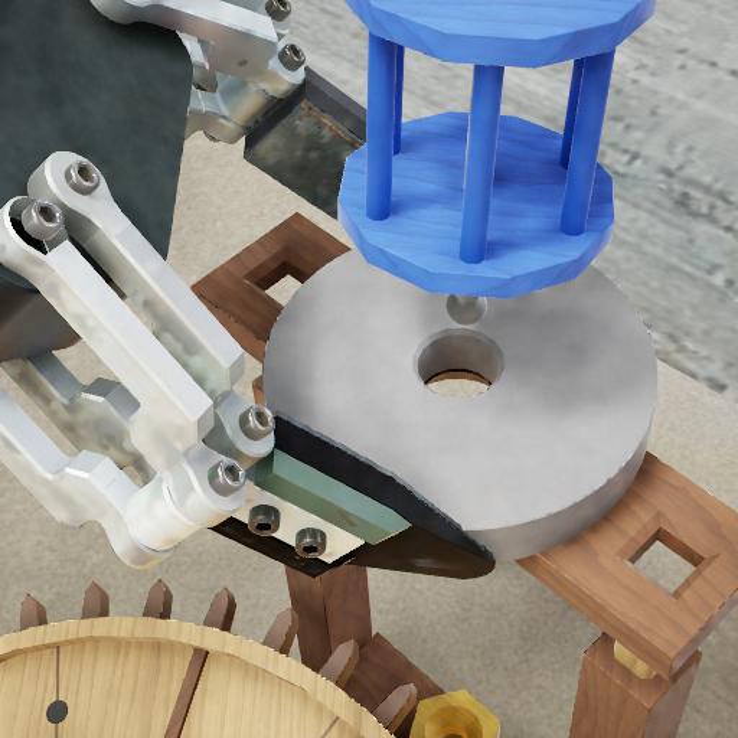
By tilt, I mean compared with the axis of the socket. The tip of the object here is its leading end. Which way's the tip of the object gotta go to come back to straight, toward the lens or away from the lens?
Away

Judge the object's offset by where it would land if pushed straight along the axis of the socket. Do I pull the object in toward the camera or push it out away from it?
Pull it in toward the camera, 1.2 mm.

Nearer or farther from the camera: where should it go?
nearer

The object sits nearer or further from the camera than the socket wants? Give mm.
Further, 1.2 mm.

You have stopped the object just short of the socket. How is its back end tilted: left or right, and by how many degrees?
Right, 3°

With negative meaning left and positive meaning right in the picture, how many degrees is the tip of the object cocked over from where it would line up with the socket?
-3°

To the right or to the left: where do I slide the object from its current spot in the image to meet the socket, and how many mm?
To the left, 1.2 mm

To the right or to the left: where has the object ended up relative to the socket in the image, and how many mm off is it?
To the right, 1.2 mm

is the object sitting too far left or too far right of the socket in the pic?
too far right
